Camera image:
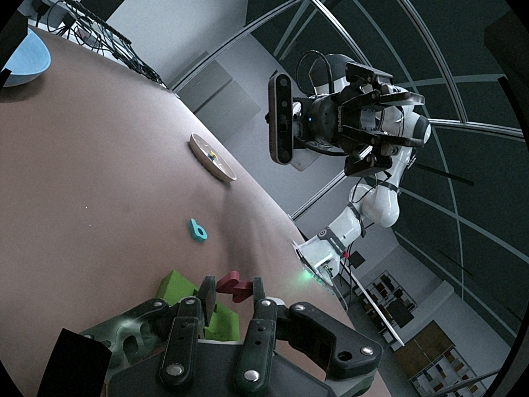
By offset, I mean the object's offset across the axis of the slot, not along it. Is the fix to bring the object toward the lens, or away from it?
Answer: Away from the lens, 4.6 mm.
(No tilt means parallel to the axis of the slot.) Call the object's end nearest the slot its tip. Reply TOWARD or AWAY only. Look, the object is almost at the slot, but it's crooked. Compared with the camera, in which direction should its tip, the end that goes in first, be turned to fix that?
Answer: TOWARD
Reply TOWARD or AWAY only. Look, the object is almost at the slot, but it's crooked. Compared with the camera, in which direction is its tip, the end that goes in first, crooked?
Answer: AWAY
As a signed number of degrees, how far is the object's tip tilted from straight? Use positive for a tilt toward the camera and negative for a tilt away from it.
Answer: -9°
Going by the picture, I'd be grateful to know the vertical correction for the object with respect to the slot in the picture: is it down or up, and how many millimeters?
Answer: Up, 5.4 mm
